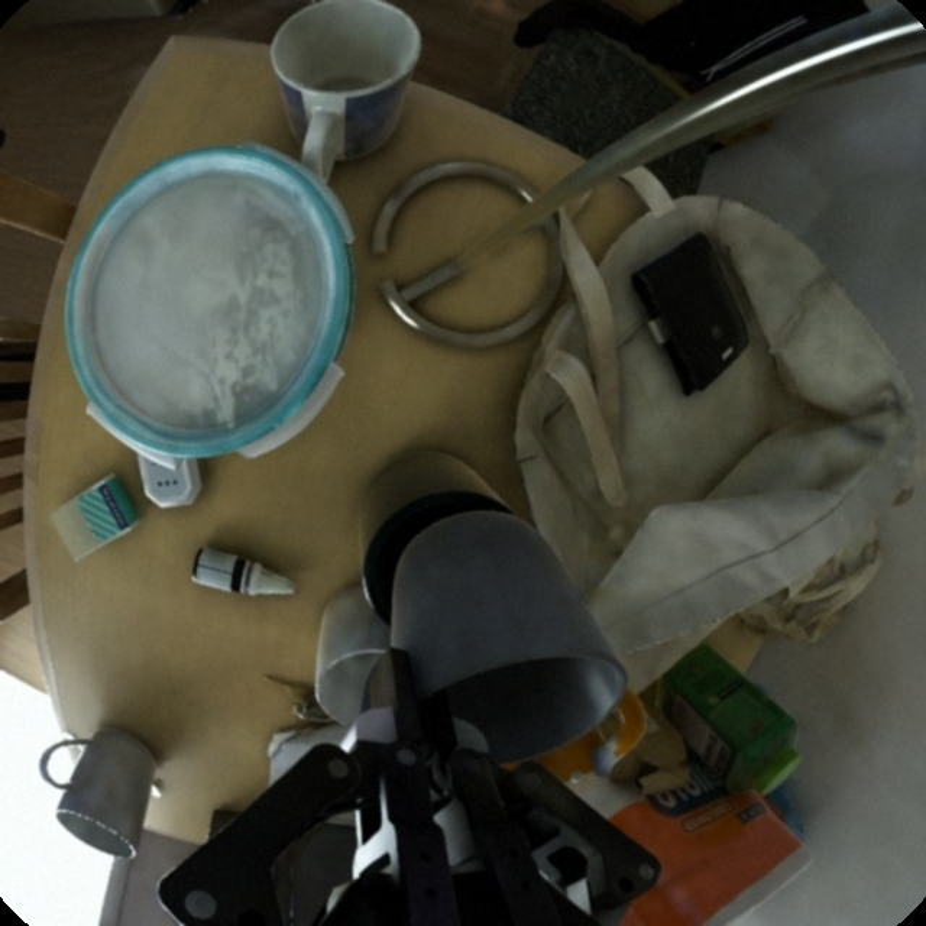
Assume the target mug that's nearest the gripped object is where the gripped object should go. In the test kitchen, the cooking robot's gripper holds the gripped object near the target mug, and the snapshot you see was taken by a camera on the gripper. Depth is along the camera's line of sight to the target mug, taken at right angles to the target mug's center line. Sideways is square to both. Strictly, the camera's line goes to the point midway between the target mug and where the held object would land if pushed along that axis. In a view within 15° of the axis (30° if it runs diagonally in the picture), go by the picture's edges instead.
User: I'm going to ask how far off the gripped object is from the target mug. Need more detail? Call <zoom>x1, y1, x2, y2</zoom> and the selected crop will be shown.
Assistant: <zoom>200, 330, 640, 770</zoom>
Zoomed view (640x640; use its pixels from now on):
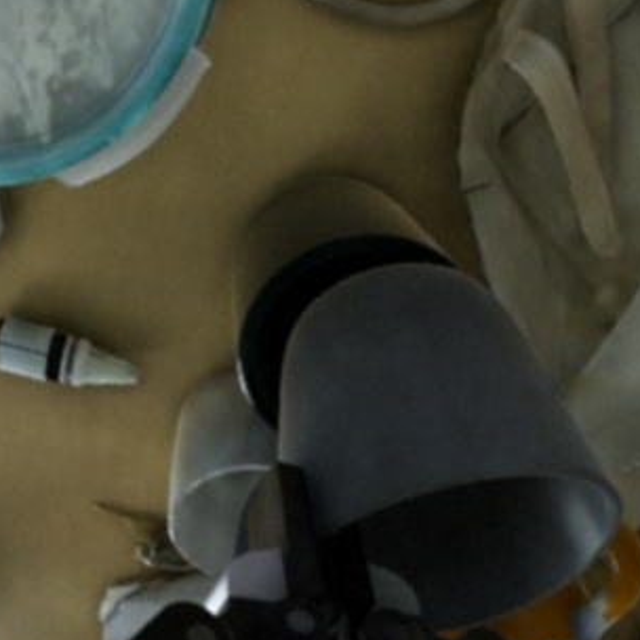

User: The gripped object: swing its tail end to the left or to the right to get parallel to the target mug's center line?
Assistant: Right

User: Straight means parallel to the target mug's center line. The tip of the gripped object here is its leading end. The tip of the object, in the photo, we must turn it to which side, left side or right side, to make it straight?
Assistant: left

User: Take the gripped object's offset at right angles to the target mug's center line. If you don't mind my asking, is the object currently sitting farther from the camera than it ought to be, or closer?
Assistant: closer

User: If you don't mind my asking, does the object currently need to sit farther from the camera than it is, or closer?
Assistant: farther

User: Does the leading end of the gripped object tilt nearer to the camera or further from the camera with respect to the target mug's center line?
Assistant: Nearer

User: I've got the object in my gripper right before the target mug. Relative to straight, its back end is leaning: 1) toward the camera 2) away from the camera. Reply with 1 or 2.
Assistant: 2

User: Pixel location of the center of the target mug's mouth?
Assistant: (366, 357)

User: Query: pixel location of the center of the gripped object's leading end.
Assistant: (397, 352)

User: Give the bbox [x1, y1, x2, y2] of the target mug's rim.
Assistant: [251, 250, 474, 448]

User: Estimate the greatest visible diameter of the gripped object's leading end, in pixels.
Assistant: 221 px

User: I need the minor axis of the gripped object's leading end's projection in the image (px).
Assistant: 158 px

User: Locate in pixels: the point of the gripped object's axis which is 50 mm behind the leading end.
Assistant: (430, 469)

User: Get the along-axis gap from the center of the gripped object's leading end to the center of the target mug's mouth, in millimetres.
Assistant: 20.3 mm

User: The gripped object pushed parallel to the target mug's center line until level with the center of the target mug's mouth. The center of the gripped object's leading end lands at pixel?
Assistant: (383, 326)

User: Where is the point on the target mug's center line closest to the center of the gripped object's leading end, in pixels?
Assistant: (379, 385)
